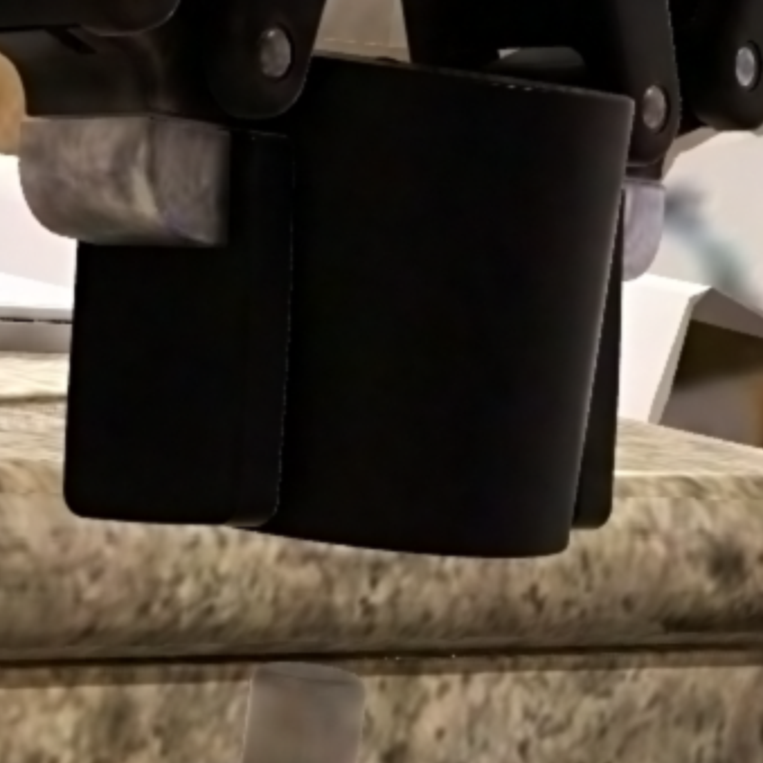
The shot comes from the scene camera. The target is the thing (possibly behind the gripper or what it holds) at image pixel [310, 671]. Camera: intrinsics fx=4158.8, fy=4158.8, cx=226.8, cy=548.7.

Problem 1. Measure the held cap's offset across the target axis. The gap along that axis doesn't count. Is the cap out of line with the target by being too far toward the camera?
No
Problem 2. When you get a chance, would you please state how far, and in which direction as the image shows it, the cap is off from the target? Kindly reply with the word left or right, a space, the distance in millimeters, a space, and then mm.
left 1.1 mm
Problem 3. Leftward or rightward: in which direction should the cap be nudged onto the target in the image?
Rightward
